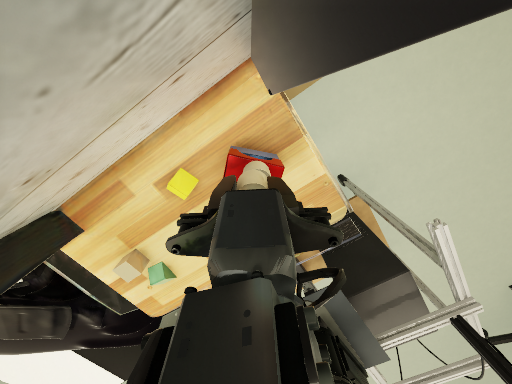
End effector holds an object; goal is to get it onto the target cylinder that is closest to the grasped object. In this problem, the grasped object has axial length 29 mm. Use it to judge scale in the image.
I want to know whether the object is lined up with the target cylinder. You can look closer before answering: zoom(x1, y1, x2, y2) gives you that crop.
zoom(210, 130, 310, 230)
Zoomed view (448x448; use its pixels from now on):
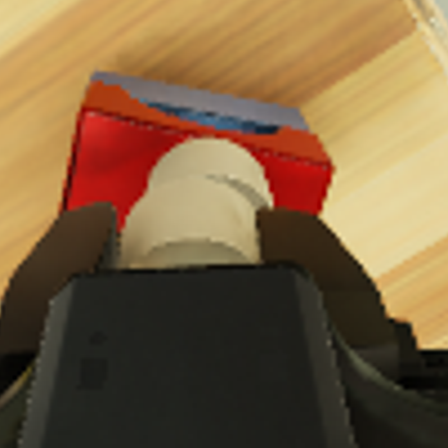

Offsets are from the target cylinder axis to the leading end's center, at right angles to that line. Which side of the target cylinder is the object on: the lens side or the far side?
the lens side

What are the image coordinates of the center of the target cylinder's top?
[211, 241]

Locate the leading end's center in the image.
[193, 245]

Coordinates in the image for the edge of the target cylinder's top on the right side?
[281, 237]

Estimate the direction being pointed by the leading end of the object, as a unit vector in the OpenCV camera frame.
[-0.02, -0.43, 0.90]

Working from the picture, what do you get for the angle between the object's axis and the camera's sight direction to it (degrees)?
24 deg

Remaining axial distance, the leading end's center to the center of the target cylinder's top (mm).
Can't tell exactly from this far: probably 0 to 17 mm. A closer look would settle it.

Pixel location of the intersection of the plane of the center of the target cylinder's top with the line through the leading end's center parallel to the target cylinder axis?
[193, 233]

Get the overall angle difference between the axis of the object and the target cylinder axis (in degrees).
2 deg
